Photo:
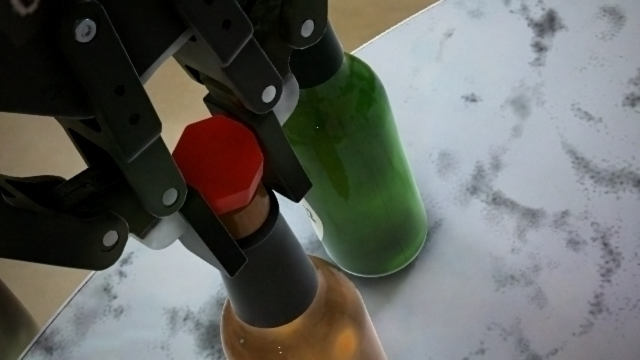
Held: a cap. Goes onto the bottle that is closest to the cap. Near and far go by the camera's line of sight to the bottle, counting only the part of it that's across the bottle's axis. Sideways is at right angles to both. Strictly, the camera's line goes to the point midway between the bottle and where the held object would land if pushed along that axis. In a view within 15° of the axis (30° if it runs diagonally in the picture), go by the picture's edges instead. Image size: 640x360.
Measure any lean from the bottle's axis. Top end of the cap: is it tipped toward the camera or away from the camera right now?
toward
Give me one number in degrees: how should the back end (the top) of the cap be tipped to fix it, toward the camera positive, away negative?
-25°
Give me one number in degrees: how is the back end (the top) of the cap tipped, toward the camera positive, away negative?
+25°
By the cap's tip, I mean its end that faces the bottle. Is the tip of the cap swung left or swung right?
It's swung left.
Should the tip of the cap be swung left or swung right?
It should be swung right.
